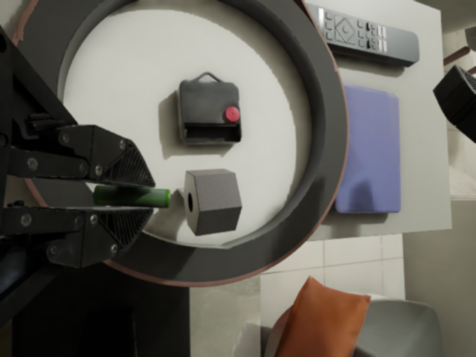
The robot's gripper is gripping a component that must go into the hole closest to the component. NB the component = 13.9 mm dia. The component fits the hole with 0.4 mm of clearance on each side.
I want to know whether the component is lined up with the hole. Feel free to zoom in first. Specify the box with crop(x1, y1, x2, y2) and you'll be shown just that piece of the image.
crop(90, 110, 220, 240)
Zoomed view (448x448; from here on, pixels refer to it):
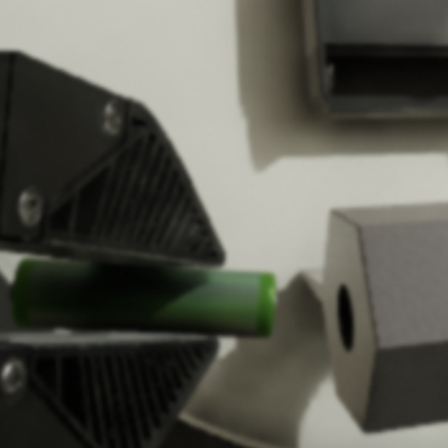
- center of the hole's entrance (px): (345,317)
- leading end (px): (274,305)
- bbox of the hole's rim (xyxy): [337, 283, 353, 351]
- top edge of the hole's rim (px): (342,283)
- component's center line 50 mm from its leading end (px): (13,291)
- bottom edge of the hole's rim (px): (348,351)
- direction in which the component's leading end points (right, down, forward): [0.96, 0.07, 0.26]
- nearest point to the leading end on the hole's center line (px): (276,324)
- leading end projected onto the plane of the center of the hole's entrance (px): (344,299)
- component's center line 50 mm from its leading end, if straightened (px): (8,331)
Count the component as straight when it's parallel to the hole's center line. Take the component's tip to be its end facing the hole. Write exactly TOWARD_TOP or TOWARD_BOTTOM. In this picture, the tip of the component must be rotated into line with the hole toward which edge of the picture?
TOWARD_TOP
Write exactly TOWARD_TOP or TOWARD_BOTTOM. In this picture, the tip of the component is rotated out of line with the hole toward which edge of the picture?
TOWARD_BOTTOM
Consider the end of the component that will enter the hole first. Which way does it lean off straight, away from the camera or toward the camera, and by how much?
Toward the camera, 7°
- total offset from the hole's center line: 4.0 mm
